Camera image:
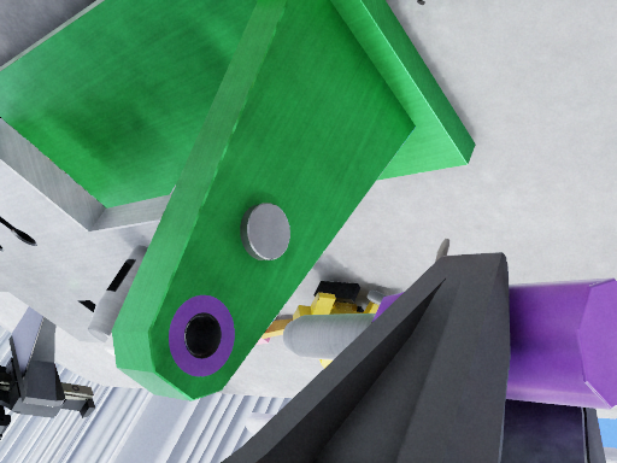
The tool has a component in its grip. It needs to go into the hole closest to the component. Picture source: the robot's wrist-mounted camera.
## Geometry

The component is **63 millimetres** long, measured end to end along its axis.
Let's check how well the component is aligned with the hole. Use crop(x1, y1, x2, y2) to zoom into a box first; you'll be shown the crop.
crop(130, 210, 380, 460)
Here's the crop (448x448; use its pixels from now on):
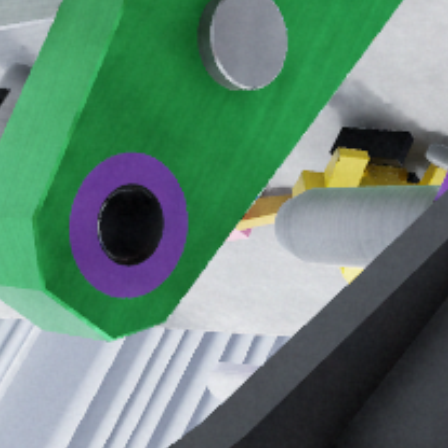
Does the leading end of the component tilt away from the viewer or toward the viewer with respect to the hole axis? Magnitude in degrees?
away, 8 degrees
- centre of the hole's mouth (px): (130, 224)
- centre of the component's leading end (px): (295, 226)
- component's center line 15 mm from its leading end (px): (385, 227)
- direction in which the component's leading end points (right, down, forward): [-0.60, 0.12, 0.79]
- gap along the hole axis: 29 mm
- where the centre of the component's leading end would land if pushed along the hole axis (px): (134, 222)
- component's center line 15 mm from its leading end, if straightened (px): (401, 228)
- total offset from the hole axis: 1 mm
